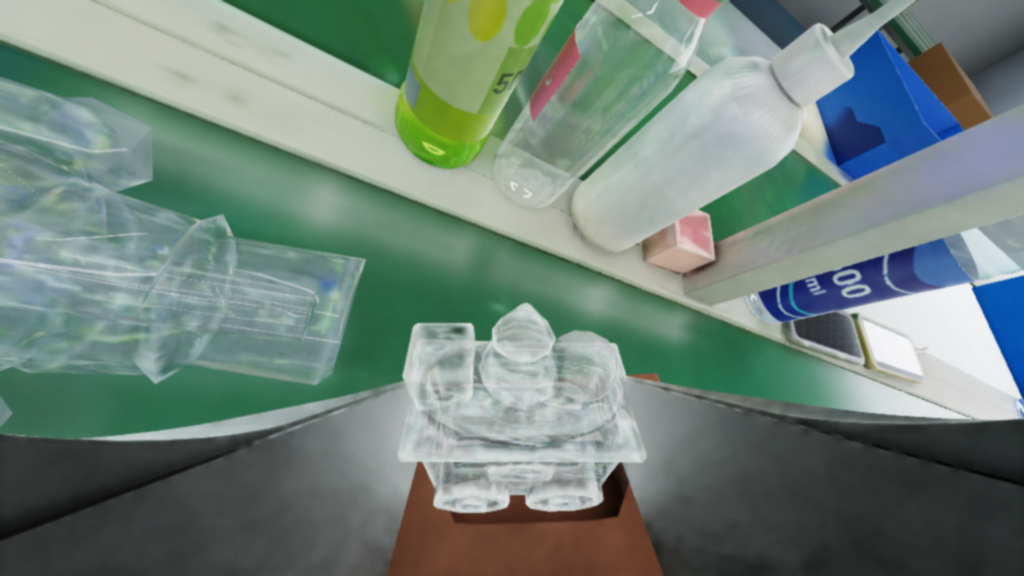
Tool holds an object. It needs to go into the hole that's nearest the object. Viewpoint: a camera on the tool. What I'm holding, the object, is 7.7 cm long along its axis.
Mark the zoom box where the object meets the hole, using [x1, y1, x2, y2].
[300, 156, 720, 576]
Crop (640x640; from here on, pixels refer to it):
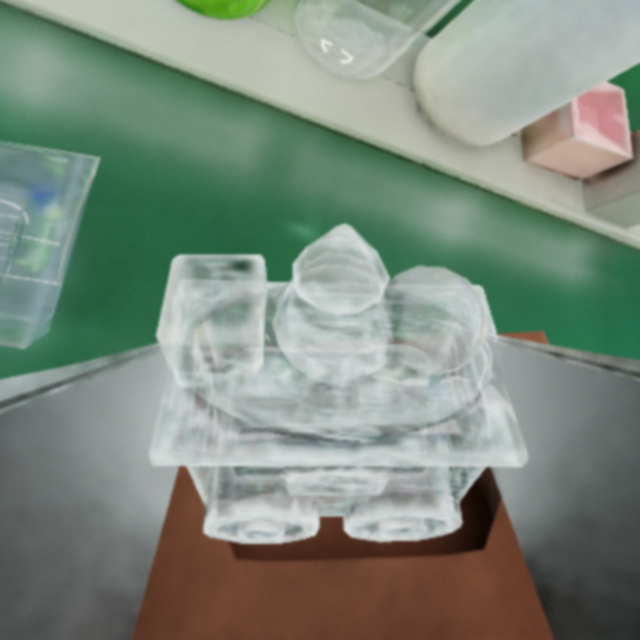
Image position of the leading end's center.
[329, 458]
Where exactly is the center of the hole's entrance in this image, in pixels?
[354, 470]
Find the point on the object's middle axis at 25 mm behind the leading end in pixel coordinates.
[329, 412]
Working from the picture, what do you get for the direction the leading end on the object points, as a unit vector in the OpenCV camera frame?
[0.01, 0.70, 0.71]
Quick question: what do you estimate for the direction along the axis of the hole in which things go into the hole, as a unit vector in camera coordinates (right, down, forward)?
[0.06, 0.81, 0.58]
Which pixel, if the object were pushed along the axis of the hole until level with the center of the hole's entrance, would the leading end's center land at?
[330, 467]
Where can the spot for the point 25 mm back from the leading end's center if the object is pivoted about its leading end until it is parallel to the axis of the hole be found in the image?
[322, 391]
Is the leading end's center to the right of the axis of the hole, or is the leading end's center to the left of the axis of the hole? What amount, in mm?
6 mm left
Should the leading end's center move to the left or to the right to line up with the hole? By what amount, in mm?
6 mm right
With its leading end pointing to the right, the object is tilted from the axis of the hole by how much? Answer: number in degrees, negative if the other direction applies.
-3
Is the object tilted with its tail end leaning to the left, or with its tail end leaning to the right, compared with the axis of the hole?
right
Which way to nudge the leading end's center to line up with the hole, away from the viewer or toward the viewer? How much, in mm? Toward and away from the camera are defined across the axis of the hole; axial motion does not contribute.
1 mm toward
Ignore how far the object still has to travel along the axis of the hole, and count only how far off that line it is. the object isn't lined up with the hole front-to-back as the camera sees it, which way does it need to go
forward, toward the camera
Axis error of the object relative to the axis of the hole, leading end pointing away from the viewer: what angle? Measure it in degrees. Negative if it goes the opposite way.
10
